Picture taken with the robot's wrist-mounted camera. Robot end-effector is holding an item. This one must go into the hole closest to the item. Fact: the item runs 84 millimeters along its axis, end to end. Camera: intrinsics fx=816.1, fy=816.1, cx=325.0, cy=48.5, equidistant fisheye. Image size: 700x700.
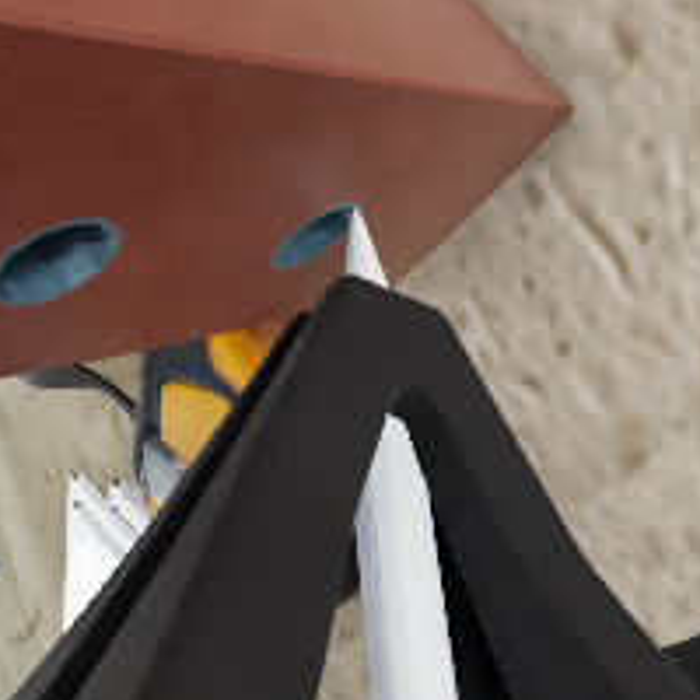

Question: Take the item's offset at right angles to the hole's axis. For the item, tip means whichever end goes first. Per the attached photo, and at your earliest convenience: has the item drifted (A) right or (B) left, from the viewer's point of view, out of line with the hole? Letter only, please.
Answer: A
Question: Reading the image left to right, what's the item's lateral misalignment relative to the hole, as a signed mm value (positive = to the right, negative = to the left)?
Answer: +6 mm
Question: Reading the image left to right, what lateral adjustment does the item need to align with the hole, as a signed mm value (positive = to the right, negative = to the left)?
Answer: -6 mm
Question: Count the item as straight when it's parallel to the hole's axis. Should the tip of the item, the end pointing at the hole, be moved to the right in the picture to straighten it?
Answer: No
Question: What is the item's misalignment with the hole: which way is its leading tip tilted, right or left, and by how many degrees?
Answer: Right, 23 degrees
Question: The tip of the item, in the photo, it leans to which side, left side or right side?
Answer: right
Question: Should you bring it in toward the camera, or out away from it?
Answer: Out away from it
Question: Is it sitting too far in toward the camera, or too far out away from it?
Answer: Too far in toward the camera
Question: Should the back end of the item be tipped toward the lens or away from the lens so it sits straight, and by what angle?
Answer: Away from the lens, 24°
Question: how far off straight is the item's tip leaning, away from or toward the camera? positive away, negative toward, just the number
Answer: +24°
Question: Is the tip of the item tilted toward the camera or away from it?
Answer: away
